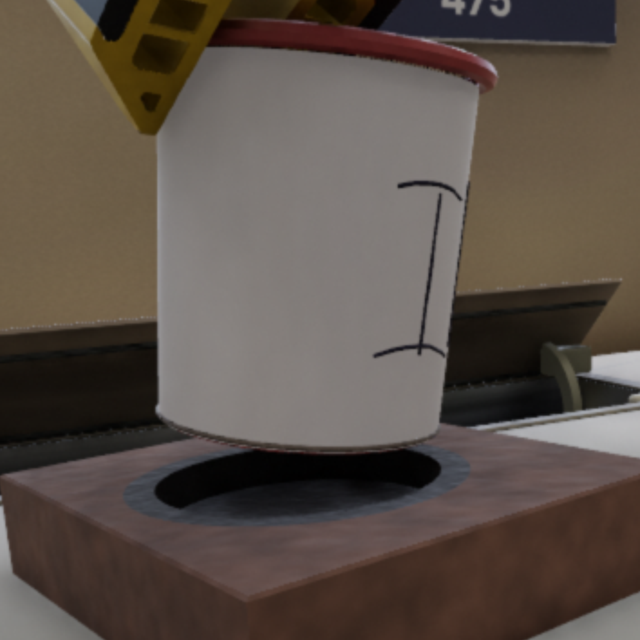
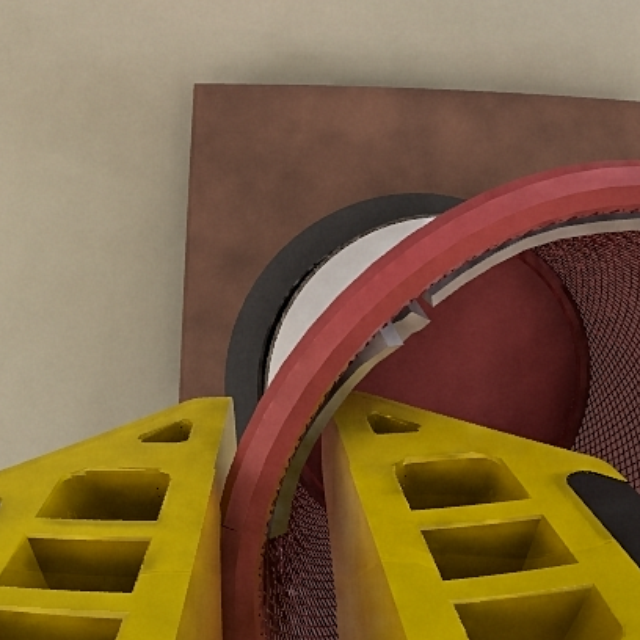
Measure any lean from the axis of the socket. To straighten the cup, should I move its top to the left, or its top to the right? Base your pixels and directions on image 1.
Top to the left
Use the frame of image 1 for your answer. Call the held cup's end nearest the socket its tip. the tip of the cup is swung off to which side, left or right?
left
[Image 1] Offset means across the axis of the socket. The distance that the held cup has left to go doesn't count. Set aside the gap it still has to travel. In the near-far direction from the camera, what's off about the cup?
It's too far from the camera.
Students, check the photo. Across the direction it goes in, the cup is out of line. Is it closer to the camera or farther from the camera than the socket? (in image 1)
Farther
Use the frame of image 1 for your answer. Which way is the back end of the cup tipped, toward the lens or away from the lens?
Toward the lens
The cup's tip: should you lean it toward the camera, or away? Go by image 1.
toward
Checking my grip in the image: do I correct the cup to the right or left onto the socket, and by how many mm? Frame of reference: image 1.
Left, 1 mm
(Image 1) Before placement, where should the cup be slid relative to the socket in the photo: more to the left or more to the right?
It should be slid more to the left.
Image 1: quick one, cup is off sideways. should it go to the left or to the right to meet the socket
to the left
